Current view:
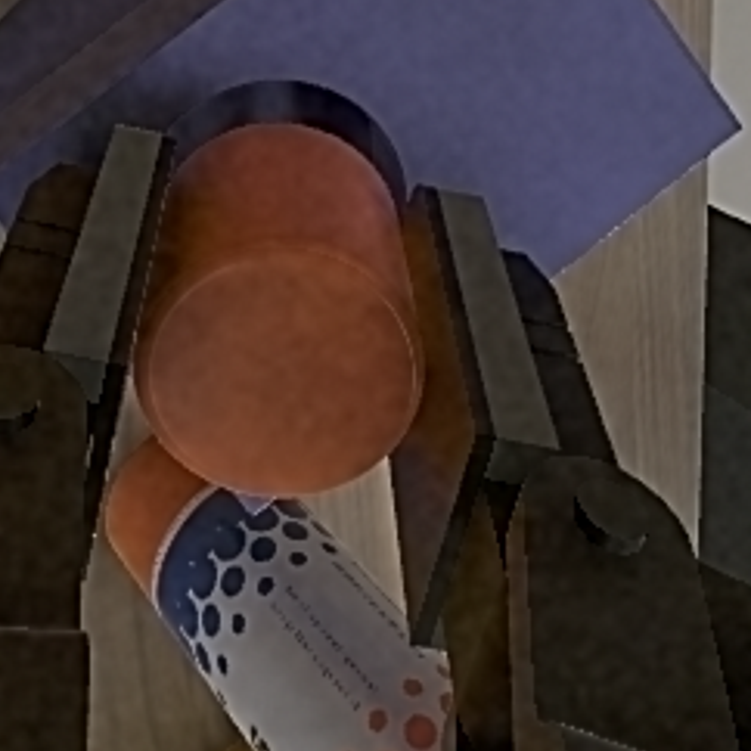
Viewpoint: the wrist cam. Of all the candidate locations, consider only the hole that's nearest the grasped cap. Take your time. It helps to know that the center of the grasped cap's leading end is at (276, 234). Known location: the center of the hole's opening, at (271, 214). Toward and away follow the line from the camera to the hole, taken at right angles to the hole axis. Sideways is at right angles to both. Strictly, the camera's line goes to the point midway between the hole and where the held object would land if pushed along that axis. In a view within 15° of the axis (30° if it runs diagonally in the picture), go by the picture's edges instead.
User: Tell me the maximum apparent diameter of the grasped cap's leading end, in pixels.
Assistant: 242 px
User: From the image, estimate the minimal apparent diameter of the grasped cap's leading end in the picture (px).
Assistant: 219 px
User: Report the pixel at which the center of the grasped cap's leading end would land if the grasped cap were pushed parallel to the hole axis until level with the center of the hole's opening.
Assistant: (270, 217)
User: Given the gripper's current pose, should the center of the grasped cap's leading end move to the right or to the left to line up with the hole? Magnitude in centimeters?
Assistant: Right, 0.03 cm
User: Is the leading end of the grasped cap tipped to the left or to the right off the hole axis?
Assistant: Right
